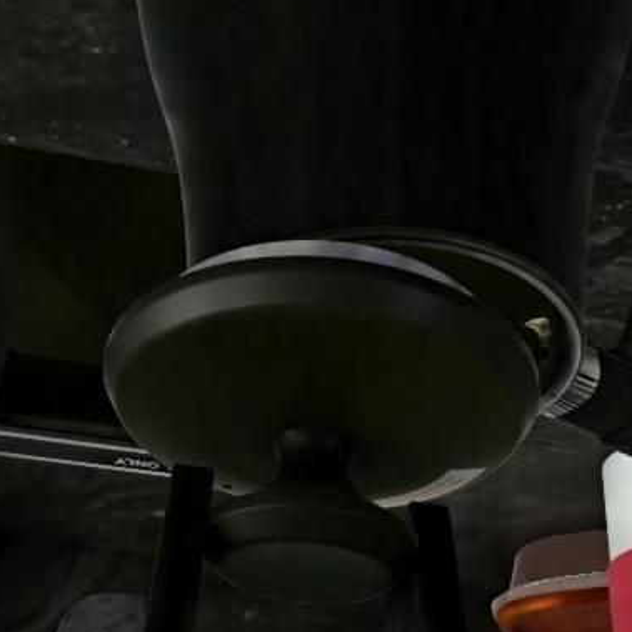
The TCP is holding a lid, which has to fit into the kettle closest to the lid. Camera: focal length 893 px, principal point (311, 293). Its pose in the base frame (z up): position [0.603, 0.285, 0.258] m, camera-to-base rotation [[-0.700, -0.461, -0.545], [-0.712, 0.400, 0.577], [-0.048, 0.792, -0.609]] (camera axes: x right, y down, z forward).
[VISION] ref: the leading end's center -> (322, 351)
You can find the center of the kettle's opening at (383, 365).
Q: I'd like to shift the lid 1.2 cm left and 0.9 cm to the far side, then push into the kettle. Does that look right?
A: No. That move goes the wrong way. Shift the lid 1.2 cm right and 0.9 cm to the far side. Then push it straight in.
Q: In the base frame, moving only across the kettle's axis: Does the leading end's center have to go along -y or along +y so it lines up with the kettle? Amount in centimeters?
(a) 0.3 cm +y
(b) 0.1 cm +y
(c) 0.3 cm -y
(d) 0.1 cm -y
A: c
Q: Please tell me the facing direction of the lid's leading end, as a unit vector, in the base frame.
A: [-0.01, -0.03, -1.00]
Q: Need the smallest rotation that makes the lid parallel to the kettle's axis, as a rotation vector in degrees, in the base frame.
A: [2, 0, 0]
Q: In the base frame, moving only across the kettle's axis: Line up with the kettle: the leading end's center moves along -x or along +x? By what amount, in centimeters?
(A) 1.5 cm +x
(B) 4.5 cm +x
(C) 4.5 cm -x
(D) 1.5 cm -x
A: D
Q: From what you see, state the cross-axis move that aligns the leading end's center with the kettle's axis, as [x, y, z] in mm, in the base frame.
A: [-15.0, -2.9, 0.0]
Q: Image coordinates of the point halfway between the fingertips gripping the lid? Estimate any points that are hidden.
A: (303, 515)
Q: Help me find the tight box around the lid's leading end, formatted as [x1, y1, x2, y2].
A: [150, 238, 498, 433]
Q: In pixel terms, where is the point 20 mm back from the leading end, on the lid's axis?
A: (315, 441)
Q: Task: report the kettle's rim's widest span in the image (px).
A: 373
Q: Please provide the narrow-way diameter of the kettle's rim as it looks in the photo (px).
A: 205
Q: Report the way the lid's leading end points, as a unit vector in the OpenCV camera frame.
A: [0.07, -0.80, 0.60]
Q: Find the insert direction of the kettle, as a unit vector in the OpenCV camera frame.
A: [0.05, -0.79, 0.61]
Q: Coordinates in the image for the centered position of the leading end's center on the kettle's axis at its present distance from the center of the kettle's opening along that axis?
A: (383, 377)
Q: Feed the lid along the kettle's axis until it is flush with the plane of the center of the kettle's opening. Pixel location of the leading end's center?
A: (323, 339)
